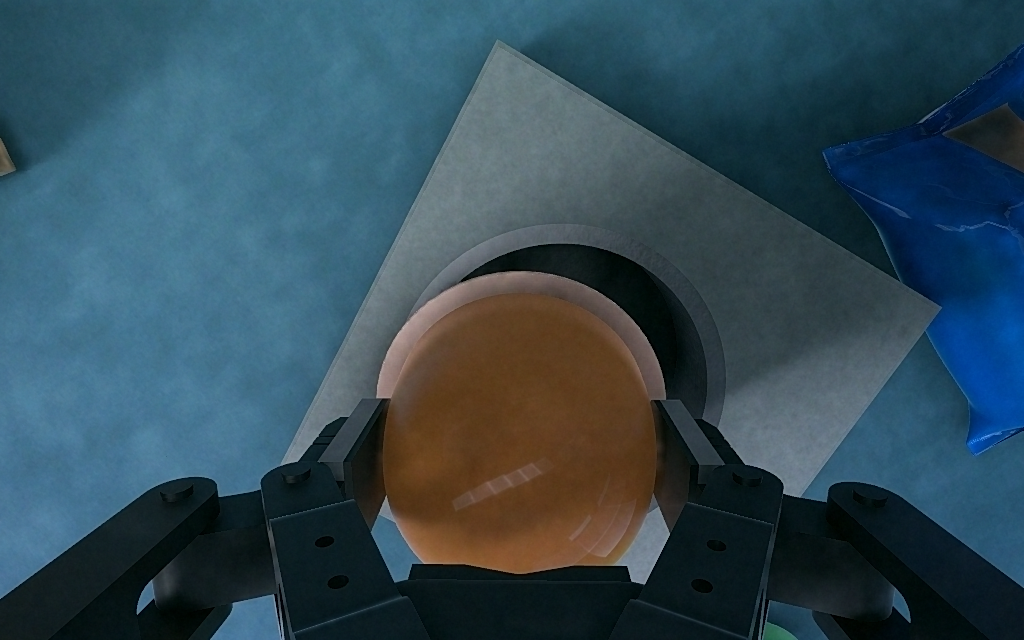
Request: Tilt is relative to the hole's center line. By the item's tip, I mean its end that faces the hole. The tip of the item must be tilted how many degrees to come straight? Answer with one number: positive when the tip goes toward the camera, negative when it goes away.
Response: -4°
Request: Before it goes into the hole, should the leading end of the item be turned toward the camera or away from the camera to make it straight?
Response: away
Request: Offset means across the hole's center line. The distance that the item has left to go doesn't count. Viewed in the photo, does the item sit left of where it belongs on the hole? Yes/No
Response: Yes
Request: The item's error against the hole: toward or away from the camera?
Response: Away
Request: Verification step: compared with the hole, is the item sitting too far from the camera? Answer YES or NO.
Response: YES
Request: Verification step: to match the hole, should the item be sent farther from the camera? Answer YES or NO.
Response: NO
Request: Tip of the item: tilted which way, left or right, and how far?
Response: 2° to the right
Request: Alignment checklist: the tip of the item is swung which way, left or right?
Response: right
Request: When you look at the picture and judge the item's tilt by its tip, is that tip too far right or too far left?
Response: The tip is too far right.
